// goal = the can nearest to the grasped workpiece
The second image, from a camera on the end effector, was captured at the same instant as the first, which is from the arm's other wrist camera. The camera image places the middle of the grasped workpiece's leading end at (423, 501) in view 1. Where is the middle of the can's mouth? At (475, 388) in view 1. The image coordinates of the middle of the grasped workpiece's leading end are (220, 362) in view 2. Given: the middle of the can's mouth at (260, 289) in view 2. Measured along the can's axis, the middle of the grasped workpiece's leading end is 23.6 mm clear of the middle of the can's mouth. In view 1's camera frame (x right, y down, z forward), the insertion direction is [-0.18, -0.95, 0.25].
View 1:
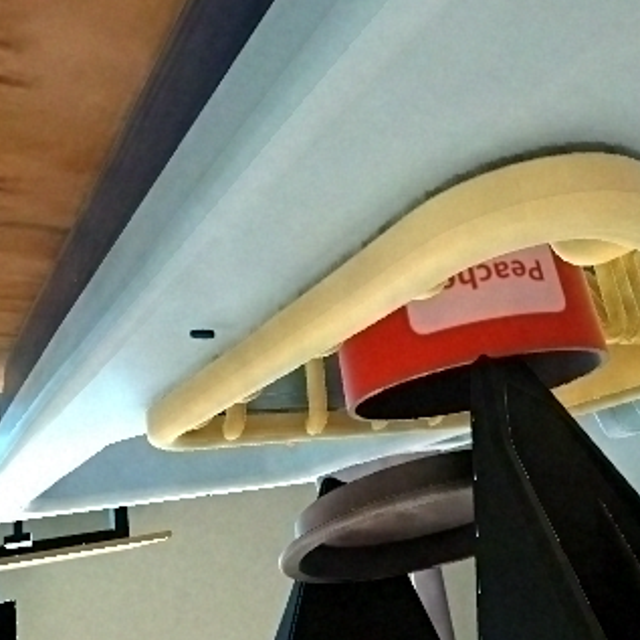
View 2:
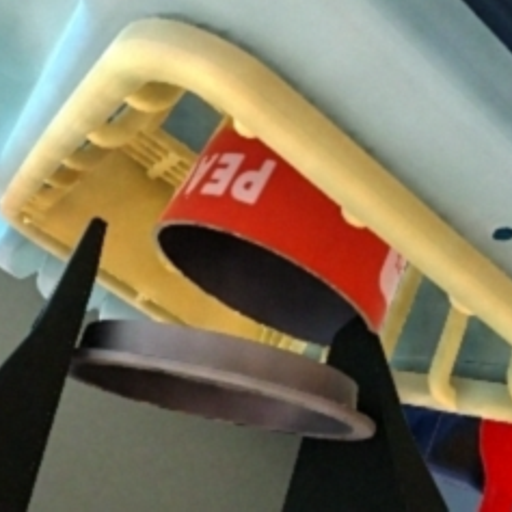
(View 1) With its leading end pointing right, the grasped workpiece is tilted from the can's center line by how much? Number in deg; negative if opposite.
-4

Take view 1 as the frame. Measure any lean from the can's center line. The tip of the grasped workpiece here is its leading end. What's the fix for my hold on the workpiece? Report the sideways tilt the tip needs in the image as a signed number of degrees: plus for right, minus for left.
4°

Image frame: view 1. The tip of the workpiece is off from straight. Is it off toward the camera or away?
away

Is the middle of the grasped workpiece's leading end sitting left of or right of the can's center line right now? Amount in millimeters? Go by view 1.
Left, 17.1 mm

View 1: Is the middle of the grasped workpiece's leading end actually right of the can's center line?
No

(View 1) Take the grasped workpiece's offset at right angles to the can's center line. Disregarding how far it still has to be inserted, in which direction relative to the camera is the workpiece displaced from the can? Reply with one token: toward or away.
toward
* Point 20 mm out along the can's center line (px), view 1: (494, 472)
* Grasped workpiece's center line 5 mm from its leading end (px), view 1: (429, 524)
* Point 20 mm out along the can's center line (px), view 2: (223, 361)
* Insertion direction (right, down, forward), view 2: [0.45, -0.80, 0.40]
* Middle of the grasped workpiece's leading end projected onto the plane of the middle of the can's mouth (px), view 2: (269, 268)
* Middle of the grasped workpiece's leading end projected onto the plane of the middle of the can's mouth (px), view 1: (402, 399)
